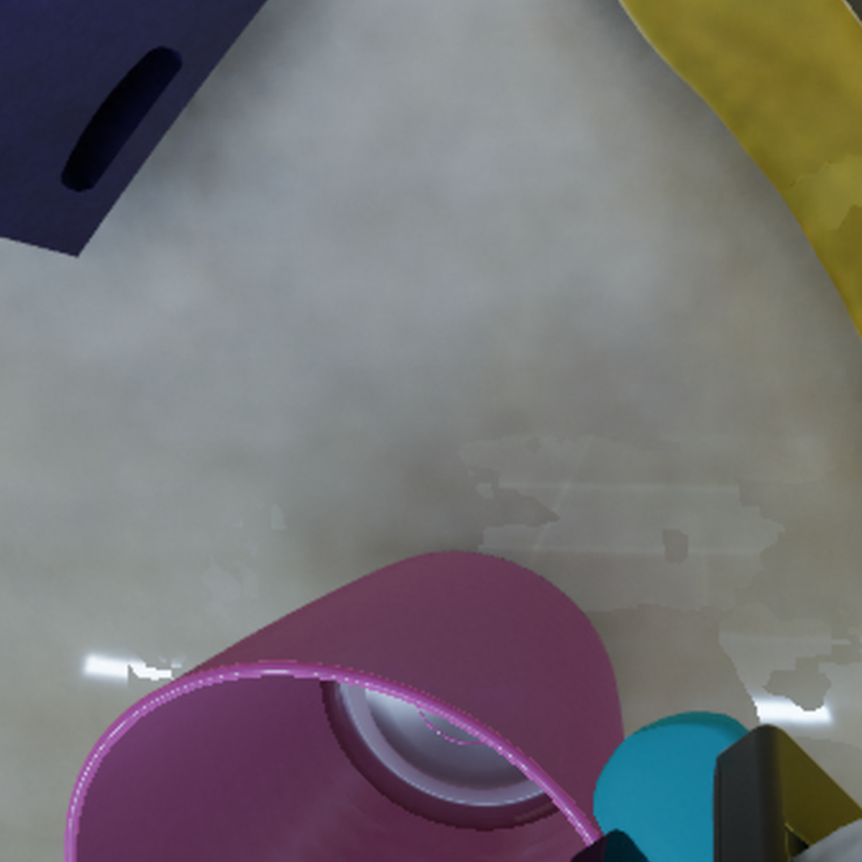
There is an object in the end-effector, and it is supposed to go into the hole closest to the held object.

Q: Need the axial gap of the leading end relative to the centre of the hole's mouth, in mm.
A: 114.9 mm
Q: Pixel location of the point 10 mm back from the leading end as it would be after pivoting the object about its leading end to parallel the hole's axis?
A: [692, 794]
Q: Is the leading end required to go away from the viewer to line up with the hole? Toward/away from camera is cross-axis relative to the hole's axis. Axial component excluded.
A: no
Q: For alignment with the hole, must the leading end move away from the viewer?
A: no
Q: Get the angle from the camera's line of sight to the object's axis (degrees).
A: 89 deg
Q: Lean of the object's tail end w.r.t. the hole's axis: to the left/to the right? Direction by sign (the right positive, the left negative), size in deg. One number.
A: -7
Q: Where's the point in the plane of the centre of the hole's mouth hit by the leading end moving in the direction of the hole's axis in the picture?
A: [123, 148]
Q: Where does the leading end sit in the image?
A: [632, 733]
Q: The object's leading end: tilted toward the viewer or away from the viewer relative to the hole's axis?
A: toward
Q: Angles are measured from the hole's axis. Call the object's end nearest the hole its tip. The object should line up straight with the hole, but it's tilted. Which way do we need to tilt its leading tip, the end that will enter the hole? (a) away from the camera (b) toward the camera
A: a
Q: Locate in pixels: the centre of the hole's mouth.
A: [117, 118]
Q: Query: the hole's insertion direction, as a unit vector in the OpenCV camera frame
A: [-0.70, -0.64, 0.33]
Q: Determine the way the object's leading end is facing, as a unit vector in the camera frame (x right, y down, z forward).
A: [-0.60, -0.75, 0.27]
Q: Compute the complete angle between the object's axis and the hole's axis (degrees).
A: 9 deg
